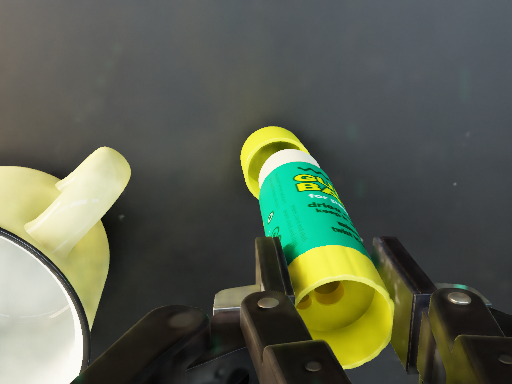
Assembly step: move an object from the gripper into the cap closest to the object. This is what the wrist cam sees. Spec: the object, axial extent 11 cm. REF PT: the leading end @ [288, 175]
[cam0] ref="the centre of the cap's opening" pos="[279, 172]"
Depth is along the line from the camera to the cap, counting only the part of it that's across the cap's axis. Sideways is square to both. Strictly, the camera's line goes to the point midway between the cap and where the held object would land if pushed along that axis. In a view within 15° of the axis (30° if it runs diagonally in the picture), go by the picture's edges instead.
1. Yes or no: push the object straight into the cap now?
No. Tilt the object's rear end 3° to the right and 4° toward the viewer, pivoting on its leading end. Shift the object 3 mm to the left and 3 mm toward the viewer. Then slide it straight in.
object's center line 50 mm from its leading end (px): [306, 225]
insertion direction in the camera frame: [-0.09, -0.29, 0.95]
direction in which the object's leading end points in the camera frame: [-0.07, -0.38, 0.92]
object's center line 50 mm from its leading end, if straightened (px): [309, 213]
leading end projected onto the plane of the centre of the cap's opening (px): [288, 174]
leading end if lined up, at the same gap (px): [279, 173]
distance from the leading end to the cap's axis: 4 mm
